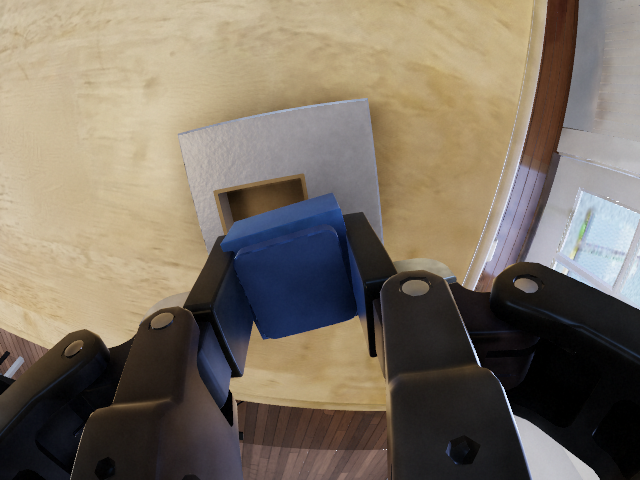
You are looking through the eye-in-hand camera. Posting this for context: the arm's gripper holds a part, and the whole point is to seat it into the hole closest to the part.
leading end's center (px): x=297, y=253
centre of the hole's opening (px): x=266, y=225
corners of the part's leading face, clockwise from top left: x=234, y=221, x=332, y=191, x=357, y=281, x=268, y=306
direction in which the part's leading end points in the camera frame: [-0.06, -0.35, 0.94]
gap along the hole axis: 28.4 mm
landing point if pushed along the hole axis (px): x=297, y=224
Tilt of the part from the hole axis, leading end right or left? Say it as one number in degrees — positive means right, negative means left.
1.3
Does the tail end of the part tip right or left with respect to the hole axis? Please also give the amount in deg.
left, 1.3 deg
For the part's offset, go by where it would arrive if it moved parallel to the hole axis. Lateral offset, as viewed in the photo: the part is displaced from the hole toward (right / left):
Right
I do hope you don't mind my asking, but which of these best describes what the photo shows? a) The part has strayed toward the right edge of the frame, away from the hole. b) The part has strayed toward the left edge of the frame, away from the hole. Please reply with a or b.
a
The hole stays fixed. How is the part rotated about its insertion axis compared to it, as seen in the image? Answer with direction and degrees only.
counterclockwise 7.2 degrees
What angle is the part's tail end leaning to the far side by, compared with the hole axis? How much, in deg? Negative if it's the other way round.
-0.9
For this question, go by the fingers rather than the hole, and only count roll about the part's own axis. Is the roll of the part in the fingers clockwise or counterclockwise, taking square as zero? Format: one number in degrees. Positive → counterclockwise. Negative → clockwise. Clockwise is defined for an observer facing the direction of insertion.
6.9
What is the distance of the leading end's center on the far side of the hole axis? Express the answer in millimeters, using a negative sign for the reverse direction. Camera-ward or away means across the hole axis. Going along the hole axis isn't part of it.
-1.7
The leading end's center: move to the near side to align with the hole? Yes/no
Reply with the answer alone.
no
